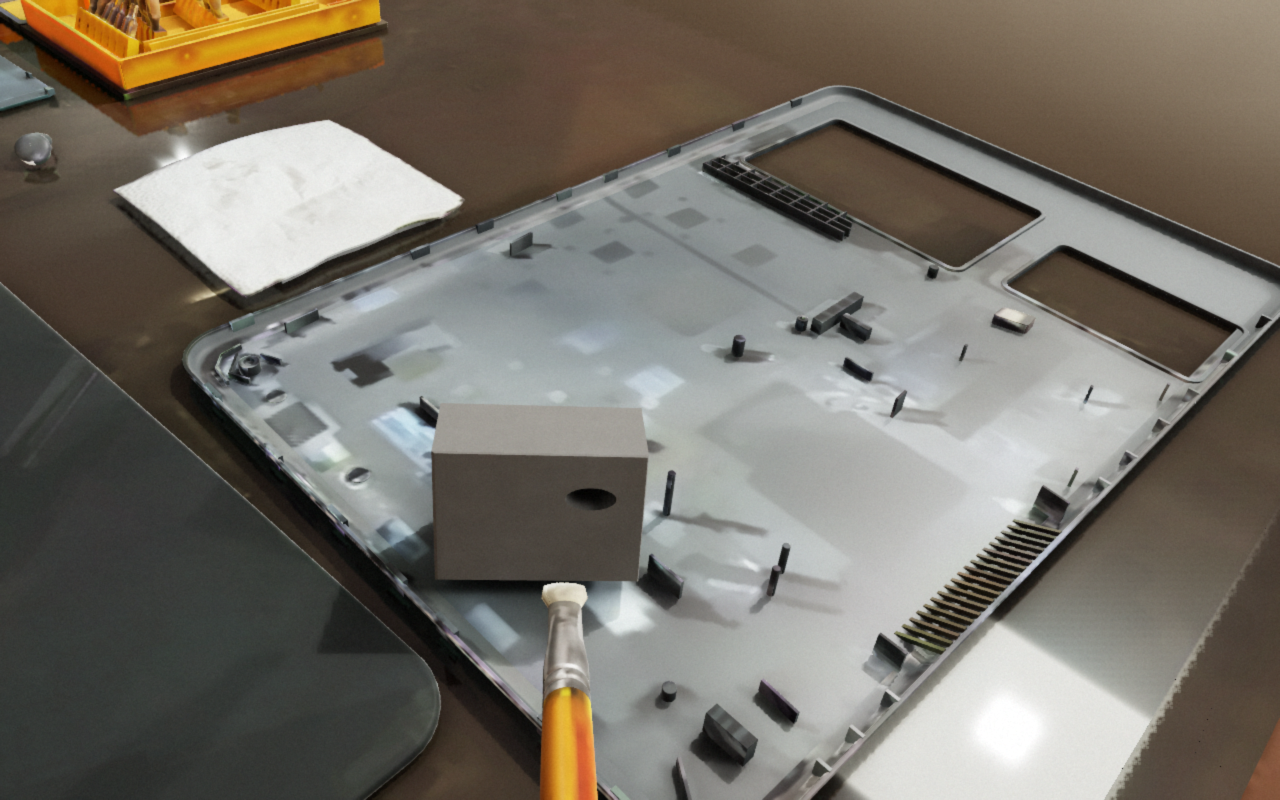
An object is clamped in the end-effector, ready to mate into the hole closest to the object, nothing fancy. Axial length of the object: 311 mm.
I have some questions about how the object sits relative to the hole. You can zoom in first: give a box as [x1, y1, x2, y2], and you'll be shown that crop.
[430, 420, 780, 770]
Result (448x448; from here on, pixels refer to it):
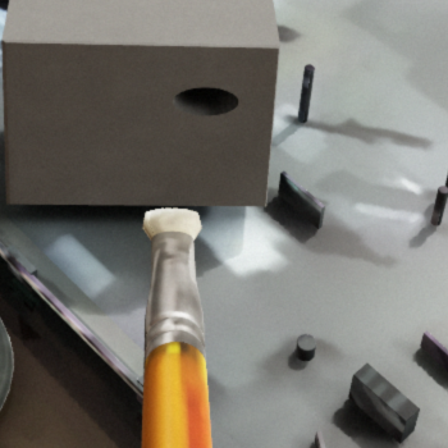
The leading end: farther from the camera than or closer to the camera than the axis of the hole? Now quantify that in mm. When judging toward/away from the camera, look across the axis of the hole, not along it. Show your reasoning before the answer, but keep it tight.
Leading end at (171, 209), hole at (205, 101)
Gap along the axis ≈ 40.3 mm
Pushed straight in, it lands at (169, 81)
Its miss has a component of 21.5 px closer to the camera
Scale that way ≈ 4.22 px/mm
Offset = 21.5 / 4.22 = 5.1 mm
Answer: Closer, 5.1 mm
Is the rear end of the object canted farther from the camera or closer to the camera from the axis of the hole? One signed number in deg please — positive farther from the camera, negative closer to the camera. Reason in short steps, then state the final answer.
Leading end at (171, 209)
50 mm back along its center line: (175, 394)
If it were straight, that would be at (175, 436)
The difference has a component of 38.9 px closer to the camera
At about 5.27 px/mm, that's 38.9 / 5.27 = 7.4 mm
Its rear end leans asin(7.4 / 50) = 9° that way, so its leading end points farther from the camera
Answer: -9
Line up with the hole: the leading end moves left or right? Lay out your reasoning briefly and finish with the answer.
Leading end at (171, 209), hole at (205, 101)
Gap along the axis ≈ 40.3 mm
Pushed straight in, it lands at (169, 81)
Its miss has a component of 35.3 px left
Scale that way ≈ 5.04 px/mm
Offset = 35.3 / 5.04 = 7.0 mm
Answer: Right
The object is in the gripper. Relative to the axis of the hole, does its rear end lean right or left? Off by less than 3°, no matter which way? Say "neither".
neither
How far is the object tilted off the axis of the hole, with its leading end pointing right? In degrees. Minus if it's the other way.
0
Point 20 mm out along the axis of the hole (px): (209, 161)
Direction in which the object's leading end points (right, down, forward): [-0.08, -0.34, 0.94]
